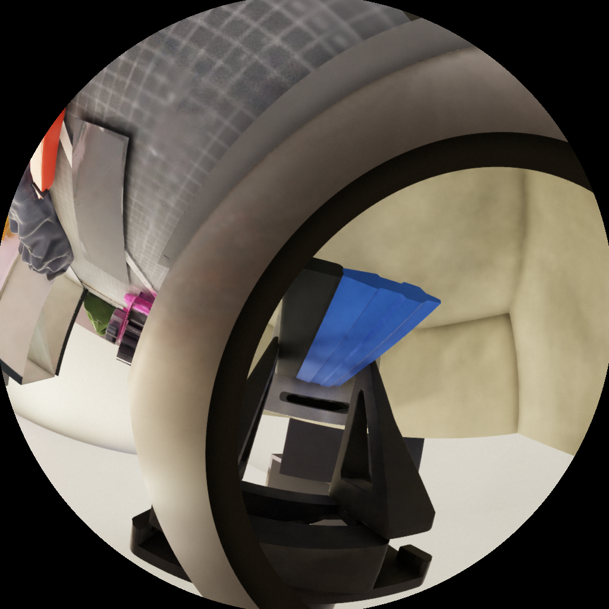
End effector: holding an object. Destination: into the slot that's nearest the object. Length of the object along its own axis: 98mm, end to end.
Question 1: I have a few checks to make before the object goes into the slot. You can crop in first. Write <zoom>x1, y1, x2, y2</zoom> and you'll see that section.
<zoom>220, 230, 450, 460</zoom>
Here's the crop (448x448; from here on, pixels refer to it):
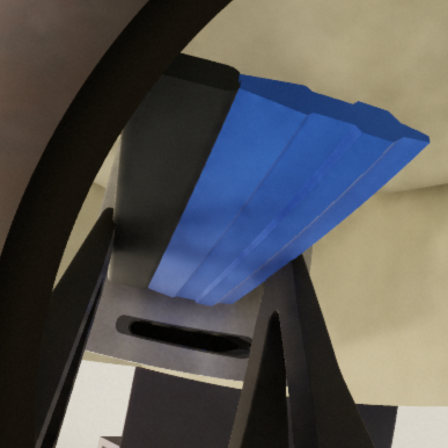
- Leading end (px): (171, 289)
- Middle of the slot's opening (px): (193, 339)
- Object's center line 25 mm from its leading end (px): (185, 268)
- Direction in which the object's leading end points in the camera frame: [-0.15, 0.54, 0.83]
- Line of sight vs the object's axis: 16.4 degrees
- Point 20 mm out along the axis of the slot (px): (202, 340)
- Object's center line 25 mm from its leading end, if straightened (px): (177, 280)
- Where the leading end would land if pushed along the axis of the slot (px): (170, 290)
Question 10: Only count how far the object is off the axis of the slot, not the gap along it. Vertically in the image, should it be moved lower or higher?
Lower
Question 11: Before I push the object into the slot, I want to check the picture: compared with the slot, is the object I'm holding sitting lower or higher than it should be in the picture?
higher
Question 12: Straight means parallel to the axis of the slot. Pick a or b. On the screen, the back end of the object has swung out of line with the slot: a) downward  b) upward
b
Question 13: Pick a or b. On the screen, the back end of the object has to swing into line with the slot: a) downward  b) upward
a
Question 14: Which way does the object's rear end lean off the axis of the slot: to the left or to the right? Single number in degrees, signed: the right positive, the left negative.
+5.3
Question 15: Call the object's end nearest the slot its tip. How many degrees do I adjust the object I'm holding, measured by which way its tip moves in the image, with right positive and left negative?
5.3°
